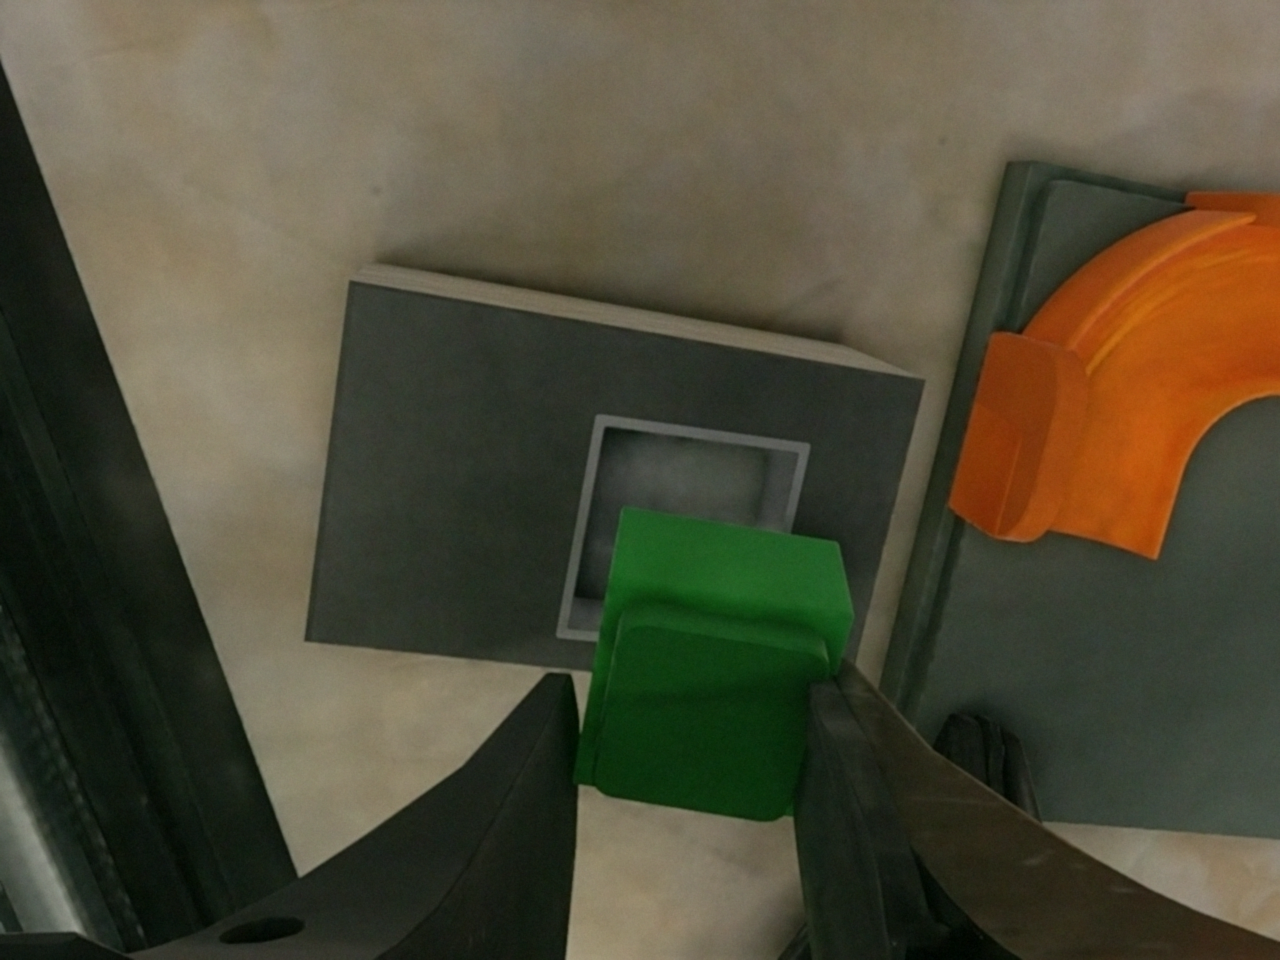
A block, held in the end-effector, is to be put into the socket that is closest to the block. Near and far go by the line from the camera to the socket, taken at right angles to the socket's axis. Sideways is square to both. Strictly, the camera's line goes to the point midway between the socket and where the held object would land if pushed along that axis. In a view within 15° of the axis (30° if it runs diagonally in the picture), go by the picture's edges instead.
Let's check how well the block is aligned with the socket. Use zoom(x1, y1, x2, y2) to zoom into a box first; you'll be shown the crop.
zoom(400, 310, 900, 810)
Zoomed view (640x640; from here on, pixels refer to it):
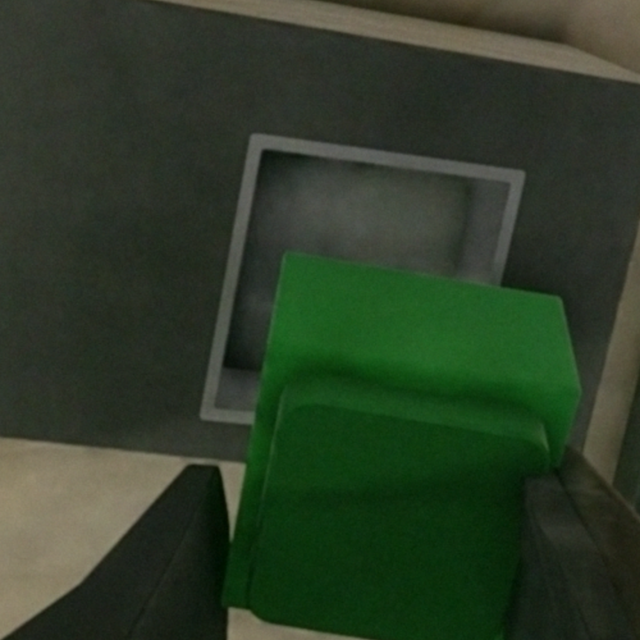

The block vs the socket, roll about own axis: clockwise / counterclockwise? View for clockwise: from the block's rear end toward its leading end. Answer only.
counterclockwise

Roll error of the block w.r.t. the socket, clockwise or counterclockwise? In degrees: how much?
2° counterclockwise

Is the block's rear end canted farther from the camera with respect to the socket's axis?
yes

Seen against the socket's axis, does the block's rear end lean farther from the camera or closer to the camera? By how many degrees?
3° farther

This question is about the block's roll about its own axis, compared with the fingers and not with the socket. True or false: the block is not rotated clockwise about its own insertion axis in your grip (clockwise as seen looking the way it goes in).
False

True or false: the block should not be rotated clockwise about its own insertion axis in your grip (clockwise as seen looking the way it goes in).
True

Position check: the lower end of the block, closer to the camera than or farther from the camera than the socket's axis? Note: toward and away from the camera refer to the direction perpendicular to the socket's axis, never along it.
farther

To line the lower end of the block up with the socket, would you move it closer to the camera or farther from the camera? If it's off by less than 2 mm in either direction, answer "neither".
closer

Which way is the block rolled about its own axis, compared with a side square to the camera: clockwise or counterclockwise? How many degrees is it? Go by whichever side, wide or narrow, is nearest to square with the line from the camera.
12° clockwise

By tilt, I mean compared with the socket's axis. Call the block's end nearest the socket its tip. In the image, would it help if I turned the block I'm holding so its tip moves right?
No

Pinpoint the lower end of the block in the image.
(393, 397)

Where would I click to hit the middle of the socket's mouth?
(362, 295)

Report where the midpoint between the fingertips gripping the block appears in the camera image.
(382, 436)

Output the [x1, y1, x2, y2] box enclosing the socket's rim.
[213, 144, 511, 435]

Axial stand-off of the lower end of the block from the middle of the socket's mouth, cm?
1.71 cm

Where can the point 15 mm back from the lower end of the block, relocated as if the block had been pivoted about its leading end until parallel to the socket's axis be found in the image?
(426, 454)

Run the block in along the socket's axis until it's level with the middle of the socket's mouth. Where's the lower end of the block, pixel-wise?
(363, 343)
